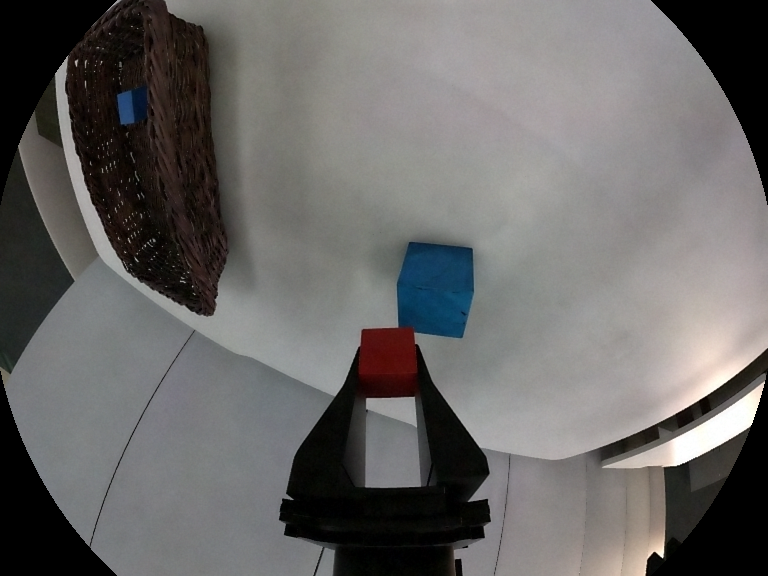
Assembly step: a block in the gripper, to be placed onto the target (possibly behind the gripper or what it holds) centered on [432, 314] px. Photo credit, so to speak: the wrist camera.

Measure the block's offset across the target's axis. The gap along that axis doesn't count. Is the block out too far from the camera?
No
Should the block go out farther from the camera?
Yes
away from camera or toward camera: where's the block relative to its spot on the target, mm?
toward camera, 7 mm
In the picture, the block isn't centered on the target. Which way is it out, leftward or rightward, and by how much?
Leftward, 23 mm
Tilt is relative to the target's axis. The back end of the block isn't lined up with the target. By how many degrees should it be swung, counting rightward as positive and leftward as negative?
-14°
